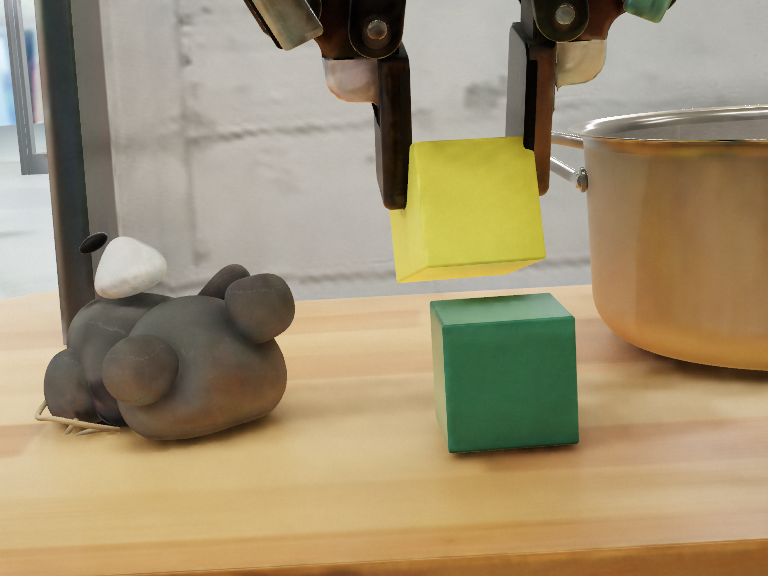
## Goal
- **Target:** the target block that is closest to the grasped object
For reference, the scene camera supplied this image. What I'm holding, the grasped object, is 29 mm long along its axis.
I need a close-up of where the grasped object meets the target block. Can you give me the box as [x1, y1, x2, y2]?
[320, 100, 630, 410]
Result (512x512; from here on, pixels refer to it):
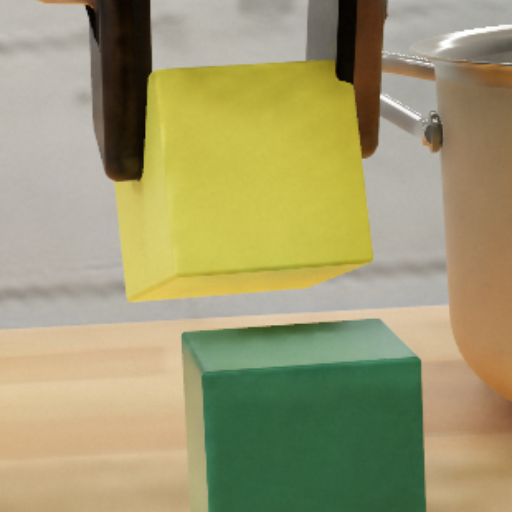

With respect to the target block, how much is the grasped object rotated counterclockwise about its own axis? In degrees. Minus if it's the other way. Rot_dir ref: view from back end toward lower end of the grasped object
11

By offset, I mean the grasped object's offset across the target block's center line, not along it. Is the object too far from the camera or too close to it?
Too far from the camera, by 16.4 mm.

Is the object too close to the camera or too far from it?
Too far

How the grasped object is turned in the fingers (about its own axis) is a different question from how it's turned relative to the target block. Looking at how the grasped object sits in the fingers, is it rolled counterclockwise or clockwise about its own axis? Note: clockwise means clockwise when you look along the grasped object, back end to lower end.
Counterclockwise

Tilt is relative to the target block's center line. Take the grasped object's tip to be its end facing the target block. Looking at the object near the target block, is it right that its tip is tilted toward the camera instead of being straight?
Yes

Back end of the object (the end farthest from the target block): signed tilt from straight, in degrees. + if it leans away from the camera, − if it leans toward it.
16°

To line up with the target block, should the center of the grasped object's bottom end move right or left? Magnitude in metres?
Right, 0.0065 m

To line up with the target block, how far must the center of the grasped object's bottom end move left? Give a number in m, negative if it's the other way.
-0.0065

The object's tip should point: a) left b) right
a

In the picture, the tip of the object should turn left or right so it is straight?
left
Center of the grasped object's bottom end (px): (246, 283)
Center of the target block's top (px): (296, 343)
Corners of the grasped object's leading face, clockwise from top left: (126, 303), (177, 277), (375, 262), (309, 288)
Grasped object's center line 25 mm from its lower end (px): (227, 113)
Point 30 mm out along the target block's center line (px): (286, 126)
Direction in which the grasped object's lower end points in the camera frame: [0.10, 0.99, -0.10]
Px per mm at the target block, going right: 7.3
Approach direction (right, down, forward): [0.06, 0.98, 0.18]
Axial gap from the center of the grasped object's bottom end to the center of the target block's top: 0.0058 m
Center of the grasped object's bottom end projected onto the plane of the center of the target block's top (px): (248, 322)
